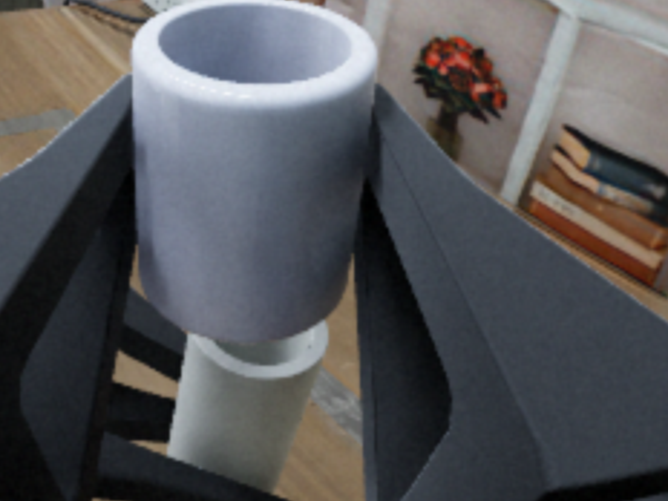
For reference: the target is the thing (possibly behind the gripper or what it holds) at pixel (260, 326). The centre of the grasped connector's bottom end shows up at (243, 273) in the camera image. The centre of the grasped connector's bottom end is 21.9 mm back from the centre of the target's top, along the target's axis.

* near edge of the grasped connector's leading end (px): (224, 345)
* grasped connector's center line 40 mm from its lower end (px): (254, 53)
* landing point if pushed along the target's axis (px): (225, 358)
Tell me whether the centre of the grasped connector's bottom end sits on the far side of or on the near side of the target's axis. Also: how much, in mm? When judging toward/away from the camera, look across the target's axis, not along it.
near side, 10.1 mm
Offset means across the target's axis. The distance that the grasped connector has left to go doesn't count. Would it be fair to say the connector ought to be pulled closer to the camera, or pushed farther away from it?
pushed
